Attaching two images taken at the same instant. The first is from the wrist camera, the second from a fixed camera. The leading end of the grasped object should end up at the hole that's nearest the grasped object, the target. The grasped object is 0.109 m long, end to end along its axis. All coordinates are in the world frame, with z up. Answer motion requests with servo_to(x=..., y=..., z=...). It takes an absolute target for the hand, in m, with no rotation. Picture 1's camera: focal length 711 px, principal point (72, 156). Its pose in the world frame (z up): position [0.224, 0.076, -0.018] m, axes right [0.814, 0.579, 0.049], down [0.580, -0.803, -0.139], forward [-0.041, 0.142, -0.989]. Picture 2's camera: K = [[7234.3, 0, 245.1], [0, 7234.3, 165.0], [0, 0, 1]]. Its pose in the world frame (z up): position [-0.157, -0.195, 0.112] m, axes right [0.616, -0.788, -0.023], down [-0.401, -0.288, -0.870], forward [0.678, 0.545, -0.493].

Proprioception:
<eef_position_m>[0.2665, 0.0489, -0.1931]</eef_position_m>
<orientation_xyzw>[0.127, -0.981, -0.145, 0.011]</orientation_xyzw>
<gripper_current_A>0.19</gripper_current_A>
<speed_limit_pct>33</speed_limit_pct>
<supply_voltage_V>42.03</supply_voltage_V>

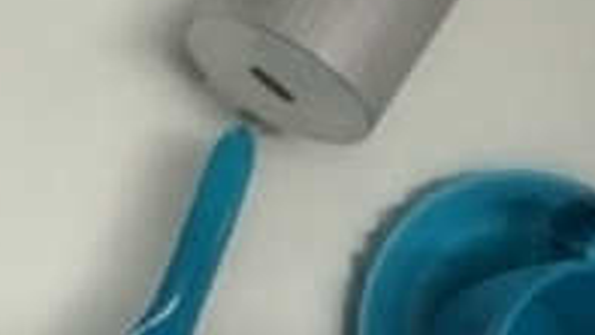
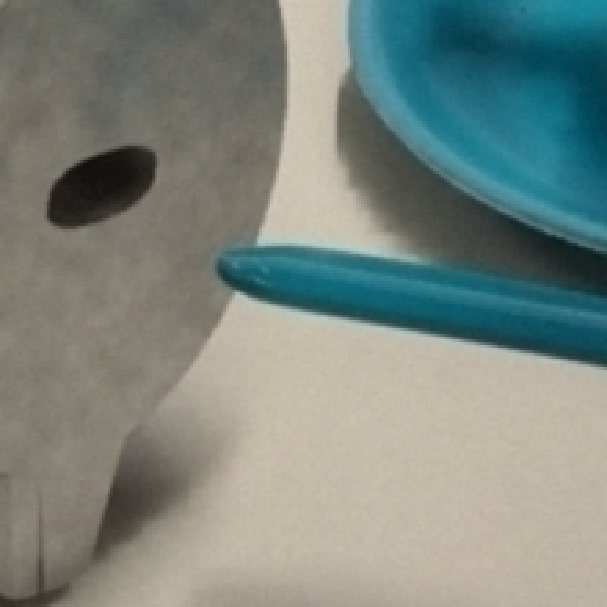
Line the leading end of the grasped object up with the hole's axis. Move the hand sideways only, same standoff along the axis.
servo_to(x=0.2656, y=0.0489, z=-0.1895)

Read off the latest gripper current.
0.19 A
